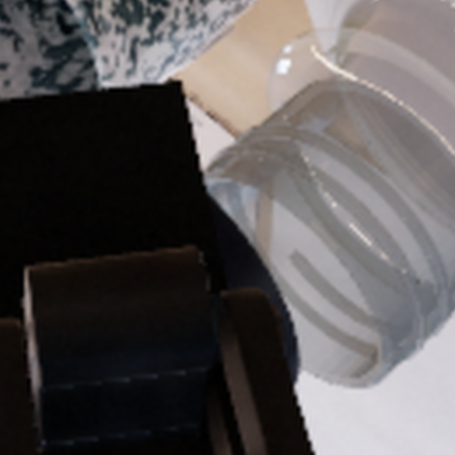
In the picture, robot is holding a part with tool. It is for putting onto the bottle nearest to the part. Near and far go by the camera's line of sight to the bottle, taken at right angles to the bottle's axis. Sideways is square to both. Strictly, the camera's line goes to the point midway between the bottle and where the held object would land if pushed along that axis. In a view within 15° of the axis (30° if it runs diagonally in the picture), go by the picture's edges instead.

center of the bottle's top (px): (280, 284)
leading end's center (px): (176, 264)
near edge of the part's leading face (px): (229, 211)
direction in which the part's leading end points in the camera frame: [0.72, -0.59, 0.37]
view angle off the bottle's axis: 65°
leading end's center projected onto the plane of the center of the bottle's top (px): (215, 230)
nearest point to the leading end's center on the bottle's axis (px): (241, 319)
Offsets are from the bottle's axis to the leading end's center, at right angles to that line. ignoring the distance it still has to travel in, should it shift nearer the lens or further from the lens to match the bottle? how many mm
nearer the lens, 2.8 mm
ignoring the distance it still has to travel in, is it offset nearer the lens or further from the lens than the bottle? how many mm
further from the lens, 2.8 mm
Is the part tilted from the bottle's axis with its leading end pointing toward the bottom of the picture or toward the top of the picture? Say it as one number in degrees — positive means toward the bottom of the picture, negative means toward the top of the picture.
0
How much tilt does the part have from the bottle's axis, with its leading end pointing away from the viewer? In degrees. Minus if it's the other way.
0
